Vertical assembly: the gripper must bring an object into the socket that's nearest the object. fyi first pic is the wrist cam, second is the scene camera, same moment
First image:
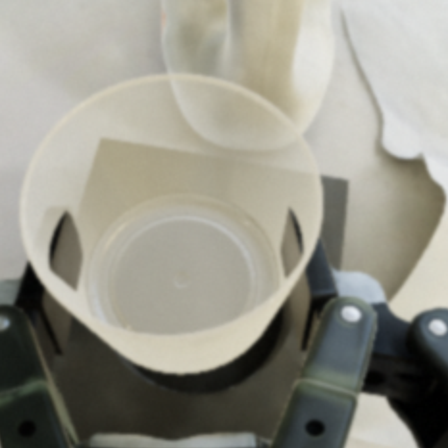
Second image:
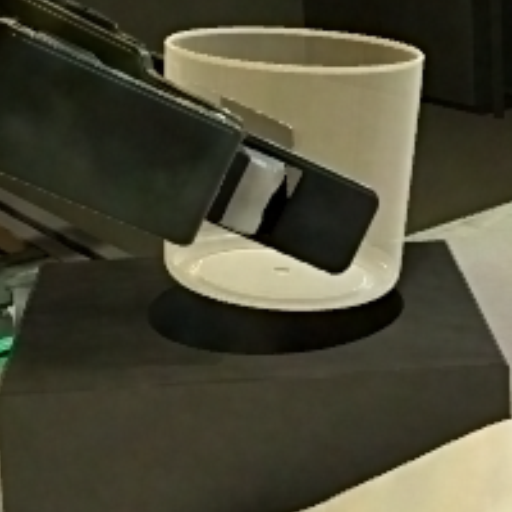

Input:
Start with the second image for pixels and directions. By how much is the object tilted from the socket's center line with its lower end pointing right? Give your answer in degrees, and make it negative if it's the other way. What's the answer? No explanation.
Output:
-6

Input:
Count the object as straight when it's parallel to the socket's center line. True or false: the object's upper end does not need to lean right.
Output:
true

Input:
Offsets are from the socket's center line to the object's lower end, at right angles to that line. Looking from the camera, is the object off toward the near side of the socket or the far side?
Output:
Far side

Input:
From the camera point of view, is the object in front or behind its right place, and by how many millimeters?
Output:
Behind, 4.8 mm

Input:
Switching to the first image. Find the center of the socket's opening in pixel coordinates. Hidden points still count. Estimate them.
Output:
(196, 294)

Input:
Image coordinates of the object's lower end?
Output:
(182, 281)

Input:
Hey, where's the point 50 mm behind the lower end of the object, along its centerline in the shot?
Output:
(171, 208)

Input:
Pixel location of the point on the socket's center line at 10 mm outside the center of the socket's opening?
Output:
(195, 288)

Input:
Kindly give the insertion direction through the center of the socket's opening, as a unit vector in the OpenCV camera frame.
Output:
[0.02, 0.41, 0.91]

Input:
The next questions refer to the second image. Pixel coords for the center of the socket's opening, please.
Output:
(274, 305)

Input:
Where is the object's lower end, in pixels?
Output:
(281, 277)

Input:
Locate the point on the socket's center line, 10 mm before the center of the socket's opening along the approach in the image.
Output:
(272, 267)

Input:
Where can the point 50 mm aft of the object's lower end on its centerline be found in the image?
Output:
(291, 84)

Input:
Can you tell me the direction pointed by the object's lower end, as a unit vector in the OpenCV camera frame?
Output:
[-0.05, 0.99, 0.13]

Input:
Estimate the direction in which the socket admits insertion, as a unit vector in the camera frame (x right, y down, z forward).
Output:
[0.06, 0.98, 0.16]

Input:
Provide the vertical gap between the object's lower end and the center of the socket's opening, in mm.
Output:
5.7 mm

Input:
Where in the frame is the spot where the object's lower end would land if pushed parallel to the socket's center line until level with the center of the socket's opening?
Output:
(282, 298)

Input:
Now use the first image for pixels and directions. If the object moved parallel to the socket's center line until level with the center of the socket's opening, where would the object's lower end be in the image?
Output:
(183, 285)

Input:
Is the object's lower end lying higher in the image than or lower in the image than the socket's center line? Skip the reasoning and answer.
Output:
higher

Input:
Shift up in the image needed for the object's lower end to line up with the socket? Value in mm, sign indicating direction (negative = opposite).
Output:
-3.0
